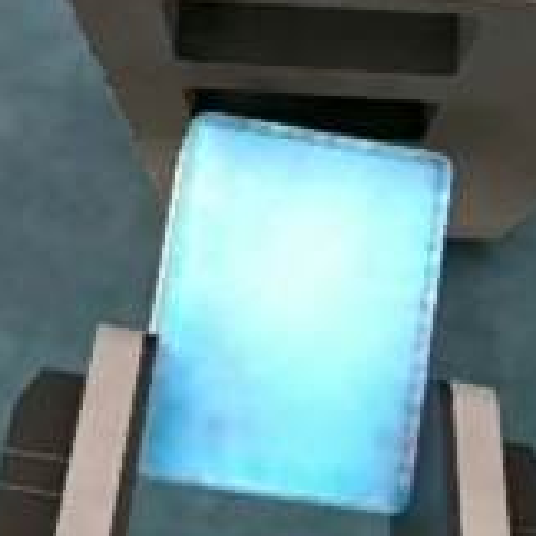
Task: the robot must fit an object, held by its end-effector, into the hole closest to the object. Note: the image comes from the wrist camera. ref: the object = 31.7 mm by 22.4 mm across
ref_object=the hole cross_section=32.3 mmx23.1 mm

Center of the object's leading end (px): (311, 147)
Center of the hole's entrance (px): (309, 115)
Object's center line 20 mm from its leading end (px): (288, 305)
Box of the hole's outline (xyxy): [182, 86, 442, 141]
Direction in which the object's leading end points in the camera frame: [0.15, -0.97, 0.19]
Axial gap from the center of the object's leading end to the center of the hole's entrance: 6.1 mm
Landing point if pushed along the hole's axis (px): (314, 100)
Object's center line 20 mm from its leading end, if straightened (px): (302, 307)
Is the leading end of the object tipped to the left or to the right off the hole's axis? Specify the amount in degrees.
5° right
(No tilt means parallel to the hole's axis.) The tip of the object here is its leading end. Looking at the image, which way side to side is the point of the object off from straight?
Right
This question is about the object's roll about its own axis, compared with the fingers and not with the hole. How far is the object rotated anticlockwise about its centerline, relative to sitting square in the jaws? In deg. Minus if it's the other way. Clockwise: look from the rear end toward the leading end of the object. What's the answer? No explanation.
-1
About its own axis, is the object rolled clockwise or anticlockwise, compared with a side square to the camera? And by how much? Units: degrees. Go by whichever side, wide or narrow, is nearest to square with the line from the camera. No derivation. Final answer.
8° clockwise
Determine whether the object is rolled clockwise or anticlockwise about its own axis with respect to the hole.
Clockwise
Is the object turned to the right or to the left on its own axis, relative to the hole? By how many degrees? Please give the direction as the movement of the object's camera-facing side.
8° right
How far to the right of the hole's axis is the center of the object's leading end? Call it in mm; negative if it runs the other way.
0.5
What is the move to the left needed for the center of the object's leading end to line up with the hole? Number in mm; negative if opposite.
0.5
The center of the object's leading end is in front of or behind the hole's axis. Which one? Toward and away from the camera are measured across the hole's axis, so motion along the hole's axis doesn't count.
In front
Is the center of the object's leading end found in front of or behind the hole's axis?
In front
